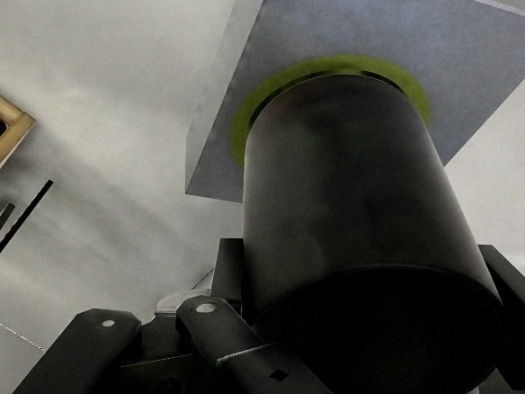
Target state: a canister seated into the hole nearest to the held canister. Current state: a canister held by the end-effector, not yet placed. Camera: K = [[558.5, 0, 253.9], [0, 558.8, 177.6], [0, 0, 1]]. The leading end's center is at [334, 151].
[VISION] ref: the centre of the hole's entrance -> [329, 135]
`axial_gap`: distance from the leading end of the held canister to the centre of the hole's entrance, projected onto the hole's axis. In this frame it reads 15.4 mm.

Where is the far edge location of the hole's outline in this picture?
[339, 186]

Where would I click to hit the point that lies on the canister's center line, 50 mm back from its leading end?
[352, 254]

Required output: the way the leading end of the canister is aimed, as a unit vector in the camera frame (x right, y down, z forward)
[0.00, -0.63, 0.78]

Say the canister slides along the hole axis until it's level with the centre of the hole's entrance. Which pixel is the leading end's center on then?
[327, 120]

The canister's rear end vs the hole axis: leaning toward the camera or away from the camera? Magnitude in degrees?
Toward, 12.4°

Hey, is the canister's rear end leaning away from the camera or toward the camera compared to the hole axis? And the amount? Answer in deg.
Toward, 12.4°

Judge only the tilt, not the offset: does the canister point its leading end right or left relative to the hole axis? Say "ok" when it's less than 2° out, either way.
ok

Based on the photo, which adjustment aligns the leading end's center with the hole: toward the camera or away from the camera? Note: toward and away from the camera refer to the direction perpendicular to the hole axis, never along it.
Away

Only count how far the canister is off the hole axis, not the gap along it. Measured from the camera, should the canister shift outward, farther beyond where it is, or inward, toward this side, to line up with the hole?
Outward
